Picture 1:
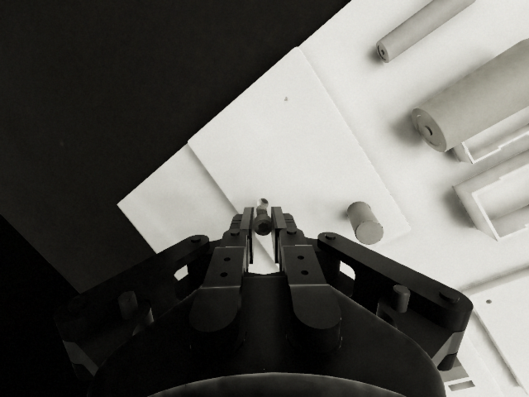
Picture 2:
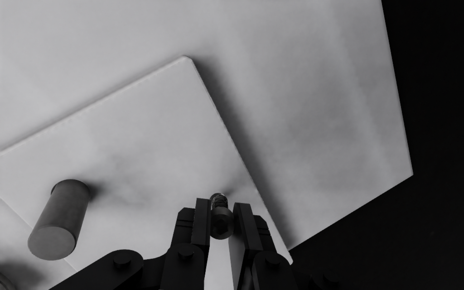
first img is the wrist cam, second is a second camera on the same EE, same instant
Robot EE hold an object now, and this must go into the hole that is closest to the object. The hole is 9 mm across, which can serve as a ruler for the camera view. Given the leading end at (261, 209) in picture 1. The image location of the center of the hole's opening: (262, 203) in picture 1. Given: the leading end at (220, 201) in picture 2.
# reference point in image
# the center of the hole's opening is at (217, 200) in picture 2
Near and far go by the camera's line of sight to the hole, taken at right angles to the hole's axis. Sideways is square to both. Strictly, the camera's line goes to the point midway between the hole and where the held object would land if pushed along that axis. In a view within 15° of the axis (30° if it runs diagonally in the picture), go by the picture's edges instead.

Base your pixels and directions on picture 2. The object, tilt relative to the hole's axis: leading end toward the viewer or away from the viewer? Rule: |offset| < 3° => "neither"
away
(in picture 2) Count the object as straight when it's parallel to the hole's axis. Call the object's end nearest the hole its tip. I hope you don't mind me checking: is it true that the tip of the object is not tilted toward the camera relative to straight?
Yes
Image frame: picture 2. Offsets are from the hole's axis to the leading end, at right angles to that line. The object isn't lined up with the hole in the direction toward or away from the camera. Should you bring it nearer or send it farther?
Farther
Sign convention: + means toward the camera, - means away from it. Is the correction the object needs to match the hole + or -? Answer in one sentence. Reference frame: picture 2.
The correction is -.
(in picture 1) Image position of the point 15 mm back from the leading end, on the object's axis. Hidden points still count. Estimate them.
(262, 218)
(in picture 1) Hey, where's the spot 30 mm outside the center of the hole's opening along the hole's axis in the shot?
(253, 217)
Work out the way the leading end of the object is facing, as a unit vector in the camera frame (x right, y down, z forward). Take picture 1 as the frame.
[-0.05, -0.39, 0.92]
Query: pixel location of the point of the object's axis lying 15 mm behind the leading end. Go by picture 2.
(220, 213)
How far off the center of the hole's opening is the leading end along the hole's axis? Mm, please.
5.8 mm
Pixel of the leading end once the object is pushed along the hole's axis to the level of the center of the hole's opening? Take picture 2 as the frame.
(217, 195)
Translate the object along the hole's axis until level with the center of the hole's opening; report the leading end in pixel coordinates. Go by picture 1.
(263, 207)
